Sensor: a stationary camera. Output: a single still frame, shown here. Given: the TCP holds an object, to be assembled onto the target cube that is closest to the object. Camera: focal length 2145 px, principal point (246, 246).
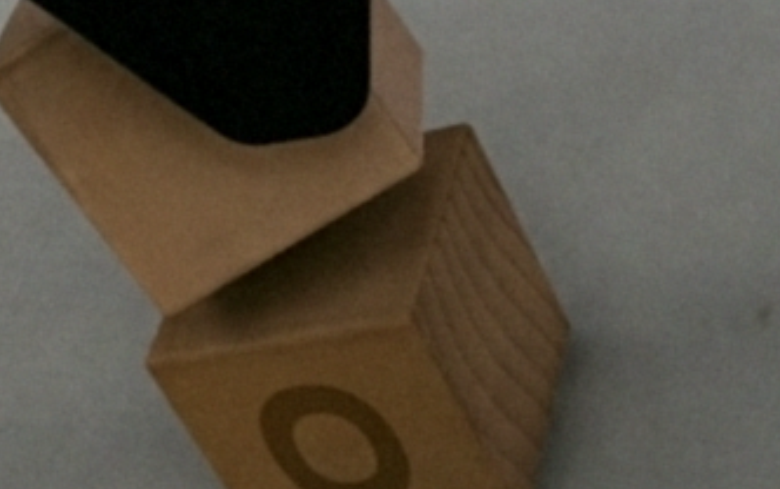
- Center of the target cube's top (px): (307, 238)
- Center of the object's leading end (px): (301, 182)
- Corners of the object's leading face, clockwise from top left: (196, 195), (427, 53), (426, 168), (165, 323)
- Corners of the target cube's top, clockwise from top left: (218, 171), (472, 115), (412, 318), (136, 365)
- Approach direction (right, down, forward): [0.43, 0.73, 0.52]
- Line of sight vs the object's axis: 72°
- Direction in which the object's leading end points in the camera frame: [0.57, 0.76, 0.31]
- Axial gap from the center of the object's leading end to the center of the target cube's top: 5.3 mm
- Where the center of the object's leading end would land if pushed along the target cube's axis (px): (323, 222)
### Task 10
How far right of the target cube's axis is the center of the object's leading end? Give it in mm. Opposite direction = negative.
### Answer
2.3
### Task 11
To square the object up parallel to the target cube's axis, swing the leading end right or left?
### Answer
Left
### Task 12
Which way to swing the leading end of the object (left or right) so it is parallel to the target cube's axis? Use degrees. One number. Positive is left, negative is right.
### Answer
6
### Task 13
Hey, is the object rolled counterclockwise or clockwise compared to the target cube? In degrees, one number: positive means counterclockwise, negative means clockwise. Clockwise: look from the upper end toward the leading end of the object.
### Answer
18
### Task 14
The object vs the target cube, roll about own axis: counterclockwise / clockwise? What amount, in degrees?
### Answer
Counterclockwise, 18°
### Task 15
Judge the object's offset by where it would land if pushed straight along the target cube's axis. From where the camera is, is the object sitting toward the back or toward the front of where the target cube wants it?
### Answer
back
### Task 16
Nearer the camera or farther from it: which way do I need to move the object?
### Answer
Nearer the camera.
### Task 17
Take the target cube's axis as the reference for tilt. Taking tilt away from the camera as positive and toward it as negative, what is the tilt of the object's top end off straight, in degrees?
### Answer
+13°
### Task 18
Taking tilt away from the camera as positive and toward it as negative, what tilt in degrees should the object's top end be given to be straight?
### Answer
-13°
